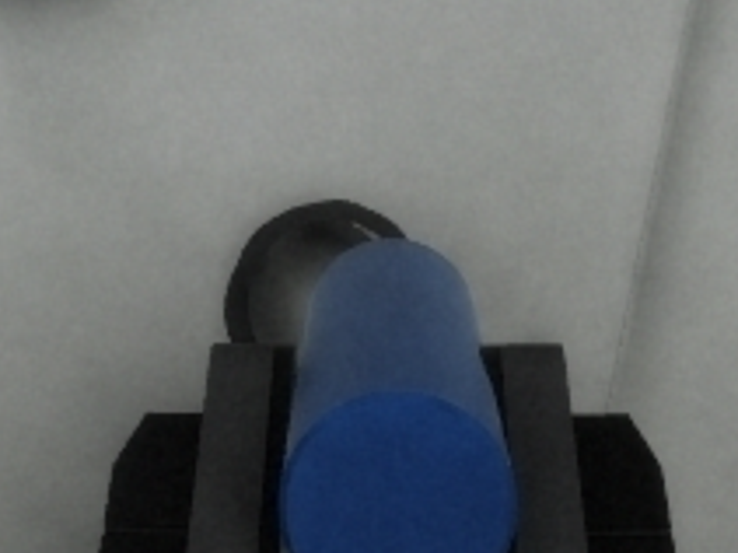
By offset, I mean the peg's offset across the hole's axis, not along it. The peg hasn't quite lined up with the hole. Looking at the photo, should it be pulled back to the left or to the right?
It should be pulled back to the left.

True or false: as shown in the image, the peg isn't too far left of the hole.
True

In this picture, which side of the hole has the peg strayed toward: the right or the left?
It has strayed toward the right.

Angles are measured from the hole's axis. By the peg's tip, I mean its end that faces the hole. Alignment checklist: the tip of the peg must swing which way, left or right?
left

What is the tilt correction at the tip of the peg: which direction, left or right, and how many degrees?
Left, 13.5°

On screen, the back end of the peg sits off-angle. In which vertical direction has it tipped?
Down
